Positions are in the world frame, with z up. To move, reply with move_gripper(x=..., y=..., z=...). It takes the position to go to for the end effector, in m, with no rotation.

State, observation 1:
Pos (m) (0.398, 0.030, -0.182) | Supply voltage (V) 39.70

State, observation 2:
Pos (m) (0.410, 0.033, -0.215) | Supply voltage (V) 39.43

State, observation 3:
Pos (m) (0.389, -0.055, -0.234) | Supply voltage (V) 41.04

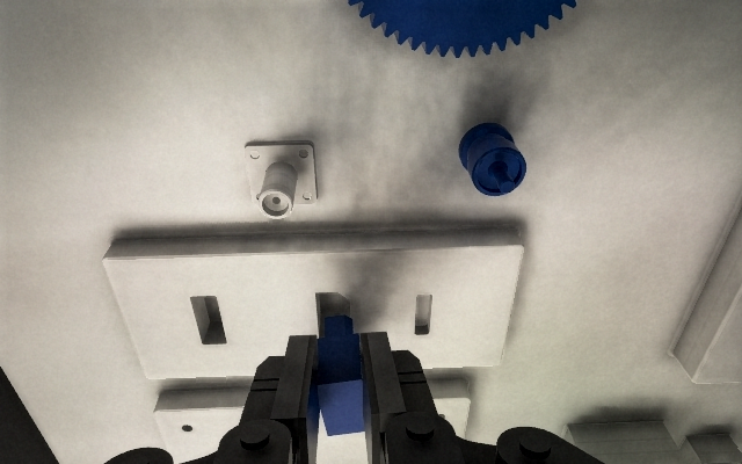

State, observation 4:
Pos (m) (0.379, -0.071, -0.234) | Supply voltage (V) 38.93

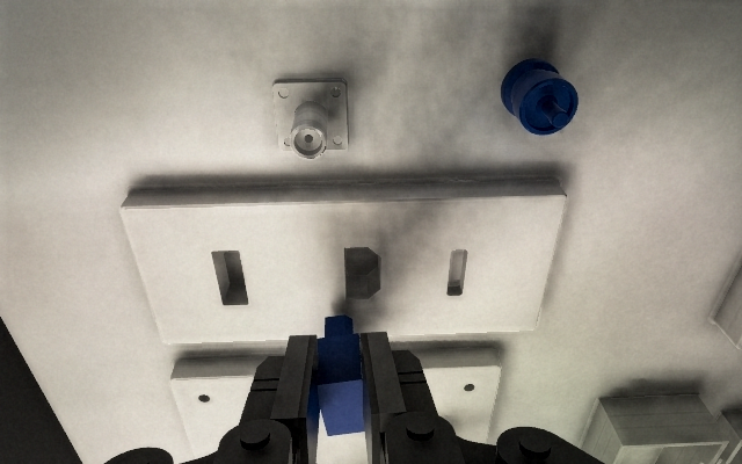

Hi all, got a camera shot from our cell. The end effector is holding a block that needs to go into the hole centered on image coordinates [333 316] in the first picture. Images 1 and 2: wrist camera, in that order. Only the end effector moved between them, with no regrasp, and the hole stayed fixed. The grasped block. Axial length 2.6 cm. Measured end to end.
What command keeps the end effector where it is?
move_gripper(x=0.379, y=-0.071, z=-0.234)
